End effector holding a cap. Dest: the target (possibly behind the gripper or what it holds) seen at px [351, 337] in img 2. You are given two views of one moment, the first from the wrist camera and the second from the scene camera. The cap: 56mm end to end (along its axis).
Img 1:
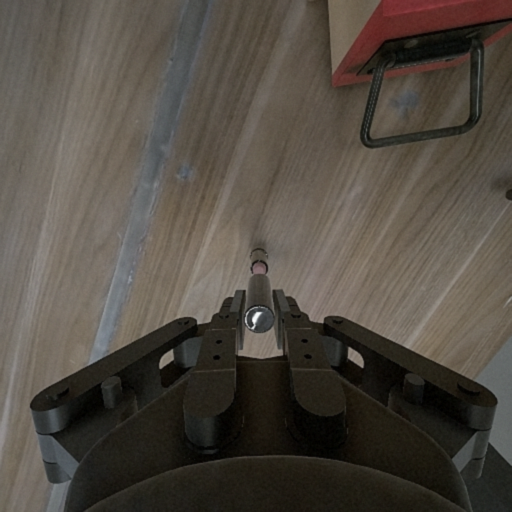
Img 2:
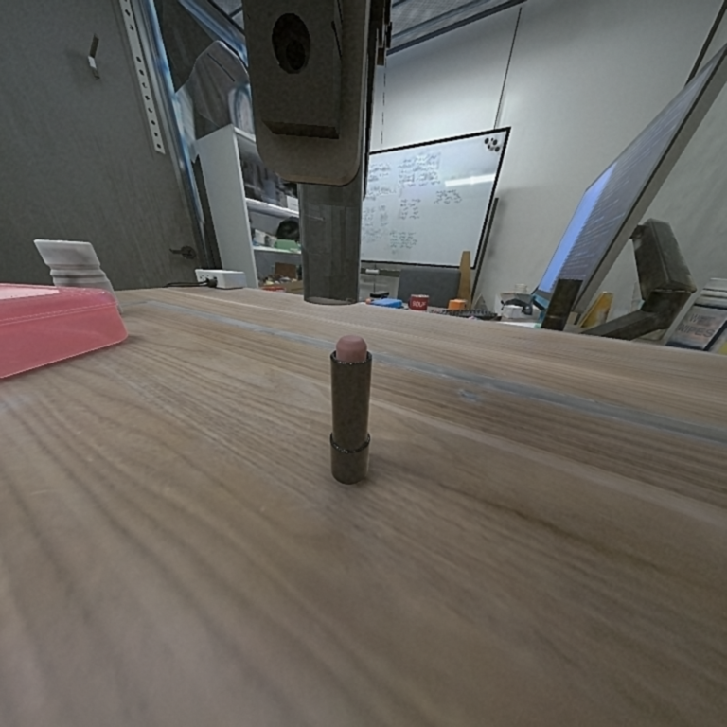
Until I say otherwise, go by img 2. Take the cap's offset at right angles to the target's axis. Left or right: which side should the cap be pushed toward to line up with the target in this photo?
right
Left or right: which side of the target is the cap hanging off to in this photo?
left
